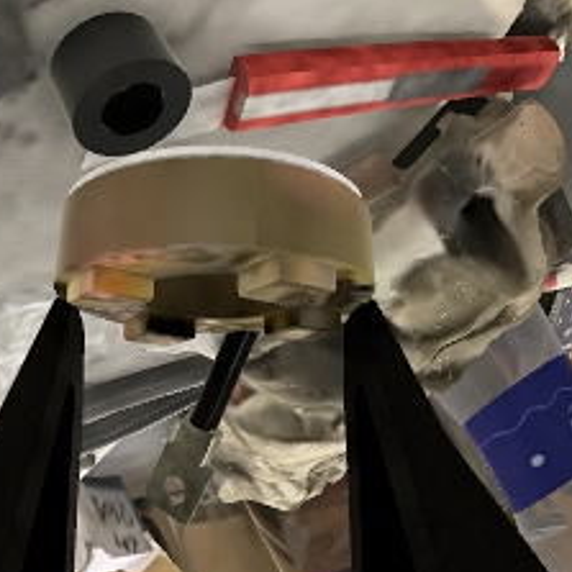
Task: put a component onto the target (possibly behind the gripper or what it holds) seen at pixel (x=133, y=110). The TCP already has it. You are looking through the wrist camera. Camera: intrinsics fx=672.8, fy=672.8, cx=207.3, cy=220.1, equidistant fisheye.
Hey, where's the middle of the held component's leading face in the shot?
[215, 216]

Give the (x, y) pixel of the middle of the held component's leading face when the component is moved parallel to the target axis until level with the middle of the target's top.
[149, 103]

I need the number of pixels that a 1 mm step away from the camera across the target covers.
3.3

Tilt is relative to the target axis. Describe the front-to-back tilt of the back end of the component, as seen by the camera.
Leaning away from the camera

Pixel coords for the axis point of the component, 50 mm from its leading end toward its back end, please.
[211, 509]

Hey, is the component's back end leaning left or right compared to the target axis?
left

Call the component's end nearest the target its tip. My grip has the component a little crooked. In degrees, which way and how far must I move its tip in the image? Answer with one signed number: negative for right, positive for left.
28°

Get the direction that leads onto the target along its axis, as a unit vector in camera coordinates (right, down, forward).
[-0.42, -0.74, 0.52]
